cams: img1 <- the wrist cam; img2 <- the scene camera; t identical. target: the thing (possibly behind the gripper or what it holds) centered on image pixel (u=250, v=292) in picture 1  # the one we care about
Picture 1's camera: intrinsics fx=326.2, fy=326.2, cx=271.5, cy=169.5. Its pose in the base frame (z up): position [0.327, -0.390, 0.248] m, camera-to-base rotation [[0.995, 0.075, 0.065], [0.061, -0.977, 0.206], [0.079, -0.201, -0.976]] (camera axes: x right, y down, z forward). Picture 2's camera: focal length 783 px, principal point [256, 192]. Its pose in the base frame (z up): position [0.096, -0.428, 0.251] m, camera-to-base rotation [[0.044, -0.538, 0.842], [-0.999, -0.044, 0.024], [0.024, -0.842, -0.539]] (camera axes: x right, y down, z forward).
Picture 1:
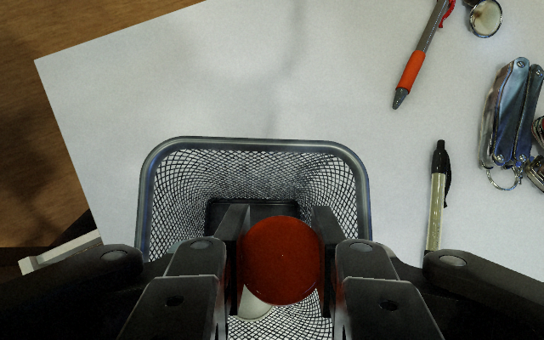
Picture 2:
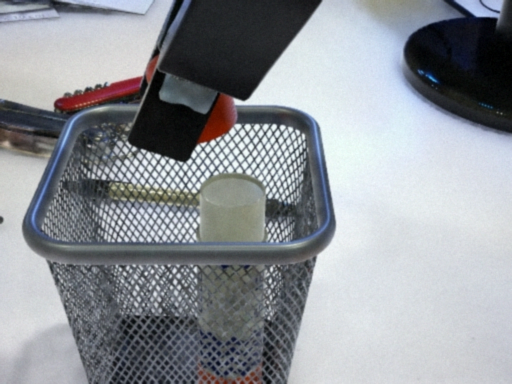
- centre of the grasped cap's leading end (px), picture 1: [280, 267]
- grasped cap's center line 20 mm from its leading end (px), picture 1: [281, 259]
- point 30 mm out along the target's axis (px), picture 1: [252, 307]
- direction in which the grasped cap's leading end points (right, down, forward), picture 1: [0.02, 0.39, 0.92]
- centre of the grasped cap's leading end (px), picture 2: [199, 122]
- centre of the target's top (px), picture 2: [232, 189]
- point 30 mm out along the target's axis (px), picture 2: [233, 113]
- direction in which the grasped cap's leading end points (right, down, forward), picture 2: [0.17, 0.77, 0.61]
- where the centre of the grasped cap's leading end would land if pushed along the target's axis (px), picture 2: [200, 173]
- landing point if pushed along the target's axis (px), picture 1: [275, 262]

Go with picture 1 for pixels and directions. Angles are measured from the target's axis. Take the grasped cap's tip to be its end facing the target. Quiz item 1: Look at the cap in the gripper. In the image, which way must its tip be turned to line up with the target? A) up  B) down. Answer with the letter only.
A

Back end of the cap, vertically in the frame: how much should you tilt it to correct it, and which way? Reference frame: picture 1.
12°, down

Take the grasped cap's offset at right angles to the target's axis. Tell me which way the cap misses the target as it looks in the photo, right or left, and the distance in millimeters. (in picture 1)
Right, 11 millimeters

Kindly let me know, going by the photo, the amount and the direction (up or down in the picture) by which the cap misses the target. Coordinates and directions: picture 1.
Up, 12 mm
